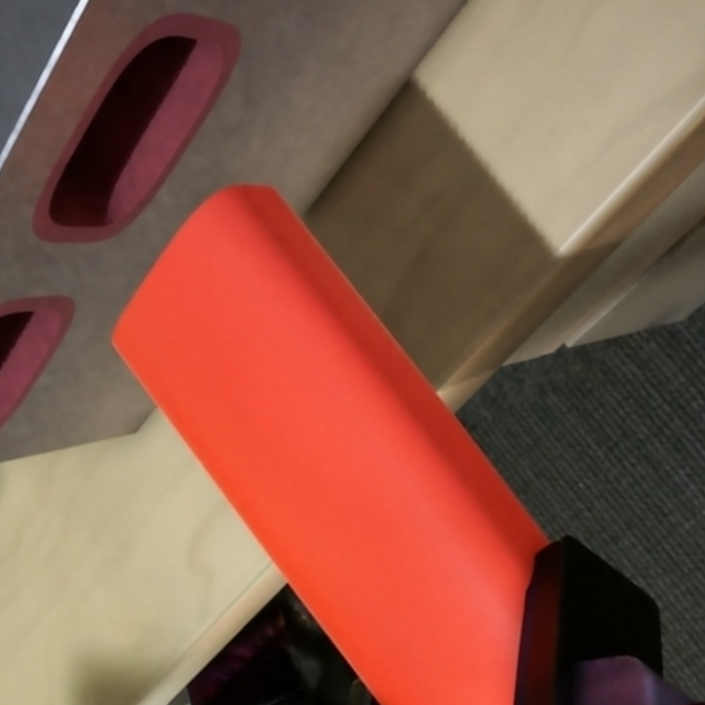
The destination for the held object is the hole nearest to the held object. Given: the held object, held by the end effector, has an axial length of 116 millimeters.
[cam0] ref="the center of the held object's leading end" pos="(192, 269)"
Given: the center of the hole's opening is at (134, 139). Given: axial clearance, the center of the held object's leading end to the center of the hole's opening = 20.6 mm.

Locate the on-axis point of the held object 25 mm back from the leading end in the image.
(277, 382)
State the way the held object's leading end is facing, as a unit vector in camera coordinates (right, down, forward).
[-0.61, -0.78, 0.14]
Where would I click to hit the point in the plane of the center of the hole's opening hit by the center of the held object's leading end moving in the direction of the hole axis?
(126, 180)
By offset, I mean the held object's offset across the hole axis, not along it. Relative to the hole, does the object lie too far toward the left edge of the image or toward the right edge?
It lies too far toward the left edge.
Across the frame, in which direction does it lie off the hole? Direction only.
left
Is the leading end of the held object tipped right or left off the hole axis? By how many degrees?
Left, 0.9 deg
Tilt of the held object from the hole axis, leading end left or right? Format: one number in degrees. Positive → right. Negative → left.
-0.9
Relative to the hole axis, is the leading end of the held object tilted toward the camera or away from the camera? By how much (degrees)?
Toward, 0.5 deg
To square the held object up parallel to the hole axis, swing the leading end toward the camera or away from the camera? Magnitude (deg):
Away, 0.5 deg
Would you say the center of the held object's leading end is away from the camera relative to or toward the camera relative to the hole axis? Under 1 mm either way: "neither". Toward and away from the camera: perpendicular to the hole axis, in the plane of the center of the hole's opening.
Away
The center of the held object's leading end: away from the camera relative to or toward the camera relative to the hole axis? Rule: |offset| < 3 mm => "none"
Away
